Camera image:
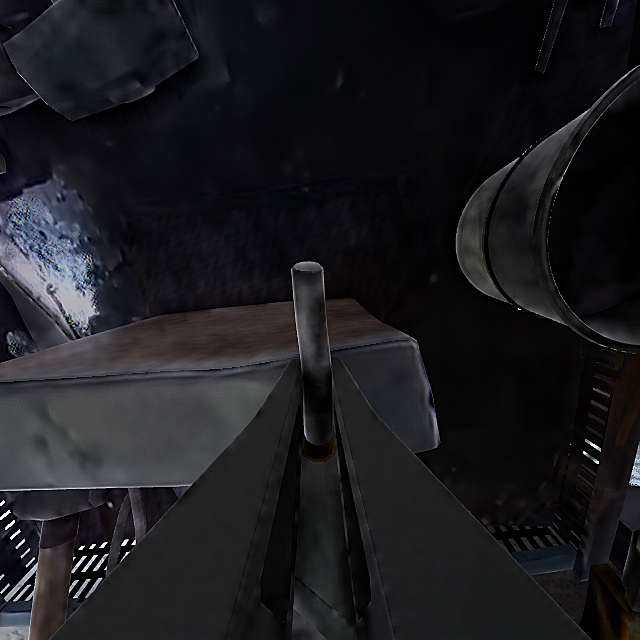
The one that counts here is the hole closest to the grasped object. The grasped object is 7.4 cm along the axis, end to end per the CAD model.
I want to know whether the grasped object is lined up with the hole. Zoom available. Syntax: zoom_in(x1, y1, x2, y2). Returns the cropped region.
zoom_in(230, 330, 410, 510)
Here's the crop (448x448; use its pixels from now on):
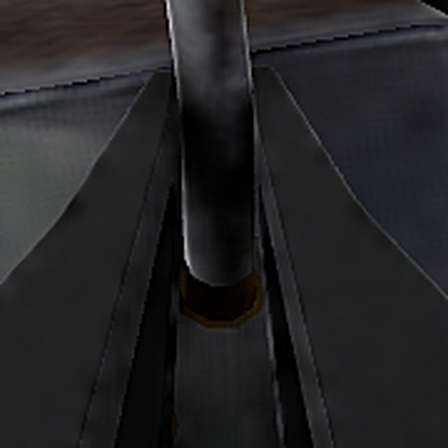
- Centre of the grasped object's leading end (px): (220, 258)
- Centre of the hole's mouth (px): (218, 288)
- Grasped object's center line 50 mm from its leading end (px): (208, 21)
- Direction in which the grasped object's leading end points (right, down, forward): [0.02, 0.83, 0.55]
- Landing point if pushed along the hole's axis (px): (219, 271)

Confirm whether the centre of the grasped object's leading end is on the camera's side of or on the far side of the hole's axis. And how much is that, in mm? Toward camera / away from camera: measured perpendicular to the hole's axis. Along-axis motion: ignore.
Far side, 3.5 mm

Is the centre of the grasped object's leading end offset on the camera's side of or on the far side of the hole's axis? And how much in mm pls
Far side, 3.5 mm

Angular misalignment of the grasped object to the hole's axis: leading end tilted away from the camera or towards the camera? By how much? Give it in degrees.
Away, 10 deg

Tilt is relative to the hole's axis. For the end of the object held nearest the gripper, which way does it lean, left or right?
left

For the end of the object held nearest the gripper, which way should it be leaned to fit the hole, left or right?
right
